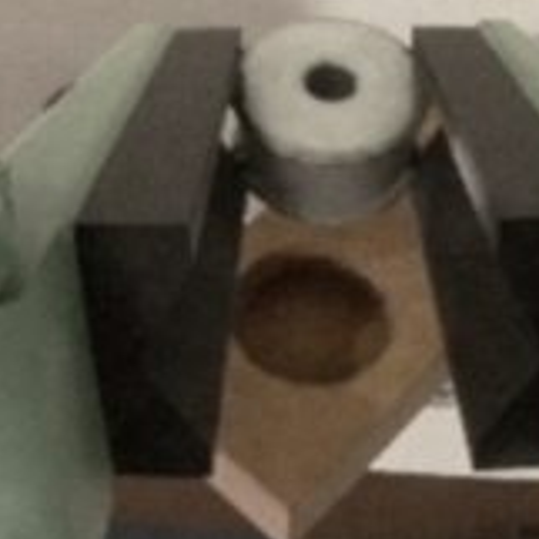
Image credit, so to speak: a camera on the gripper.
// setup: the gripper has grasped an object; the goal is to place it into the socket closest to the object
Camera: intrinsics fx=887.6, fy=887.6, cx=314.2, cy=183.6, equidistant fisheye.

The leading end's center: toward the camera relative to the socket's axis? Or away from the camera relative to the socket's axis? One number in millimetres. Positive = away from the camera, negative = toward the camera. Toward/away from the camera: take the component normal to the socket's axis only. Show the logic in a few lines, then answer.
Leading end at (325,150), socket at (312,310)
Gap along the axis ≈ 31.6 mm
Pushed straight in, it lands at (316,294)
Its miss has a component of 16.8 px away from the camera
Scale that way ≈ 5.88 px/mm
Offset = 16.8 / 5.88 = 2.9 mm
Answer: 2.9

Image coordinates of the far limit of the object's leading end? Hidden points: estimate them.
(329,83)

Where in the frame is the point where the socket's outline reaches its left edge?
(228,305)

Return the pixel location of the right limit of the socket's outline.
(396,315)

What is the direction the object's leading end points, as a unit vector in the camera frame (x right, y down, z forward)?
[-0.03, 0.61, 0.79]
